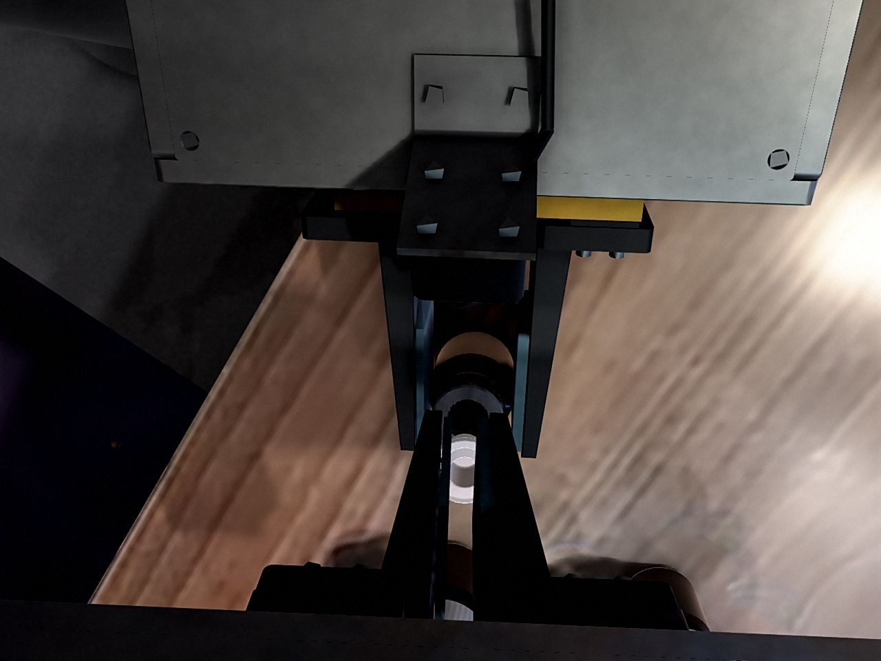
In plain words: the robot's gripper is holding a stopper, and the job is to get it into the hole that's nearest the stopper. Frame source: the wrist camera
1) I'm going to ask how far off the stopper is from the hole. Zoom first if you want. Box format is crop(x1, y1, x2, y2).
crop(400, 360, 550, 510)
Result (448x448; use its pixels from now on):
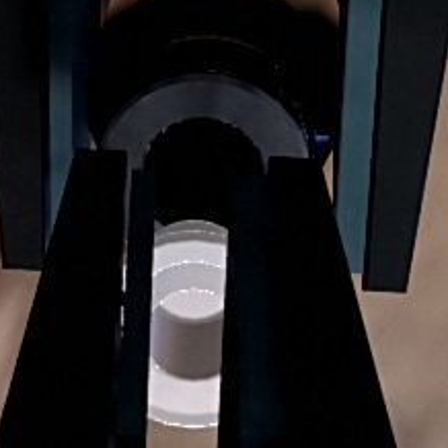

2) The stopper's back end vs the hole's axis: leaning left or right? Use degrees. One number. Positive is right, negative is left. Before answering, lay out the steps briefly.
Leading end at (194, 271)
10 mm back along its center line: (193, 323)
If it were straight, that would be at (187, 320)
The difference has a component of 6.7 px right
At about 12.06 px/mm, that's 6.7 / 12.06 = 0.6 mm
Its back end leans asin(0.6 / 10) = 3° that way, so its leading end points left
Answer: 3

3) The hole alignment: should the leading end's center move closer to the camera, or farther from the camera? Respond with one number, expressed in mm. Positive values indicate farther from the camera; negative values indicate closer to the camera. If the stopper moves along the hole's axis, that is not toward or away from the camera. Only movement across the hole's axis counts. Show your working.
Leading end at (194, 271), hole at (202, 178)
Gap along the axis ≈ 6.0 mm
Pushed straight in, it lands at (197, 244)
Its miss has a component of 65.8 px farther from the camera
Scale that way ≈ 10.43 px/mm
Offset = 65.8 / 10.43 = 6.3 mm
Answer: -6.3
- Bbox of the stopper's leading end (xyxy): [136, 218, 252, 324]
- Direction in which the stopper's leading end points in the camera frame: [0.03, -0.28, 0.96]
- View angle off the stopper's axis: 25°
